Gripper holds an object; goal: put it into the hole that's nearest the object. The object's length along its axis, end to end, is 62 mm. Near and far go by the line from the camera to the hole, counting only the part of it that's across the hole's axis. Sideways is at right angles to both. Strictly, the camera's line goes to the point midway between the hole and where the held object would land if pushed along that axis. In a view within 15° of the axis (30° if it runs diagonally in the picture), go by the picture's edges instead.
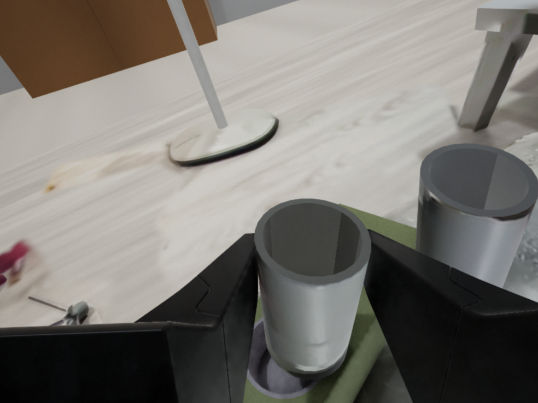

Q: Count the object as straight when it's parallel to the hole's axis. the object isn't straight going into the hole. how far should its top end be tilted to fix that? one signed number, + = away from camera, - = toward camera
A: +5.3°
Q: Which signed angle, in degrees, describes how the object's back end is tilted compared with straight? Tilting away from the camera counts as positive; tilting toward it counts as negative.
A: -5.3°
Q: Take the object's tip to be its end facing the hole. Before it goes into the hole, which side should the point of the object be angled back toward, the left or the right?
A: It should be angled back toward the right.
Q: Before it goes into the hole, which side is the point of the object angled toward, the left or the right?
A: It's angled toward the left.
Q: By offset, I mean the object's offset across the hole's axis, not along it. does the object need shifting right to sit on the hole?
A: no
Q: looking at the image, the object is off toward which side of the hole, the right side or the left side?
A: the right side
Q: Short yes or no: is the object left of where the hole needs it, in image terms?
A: No
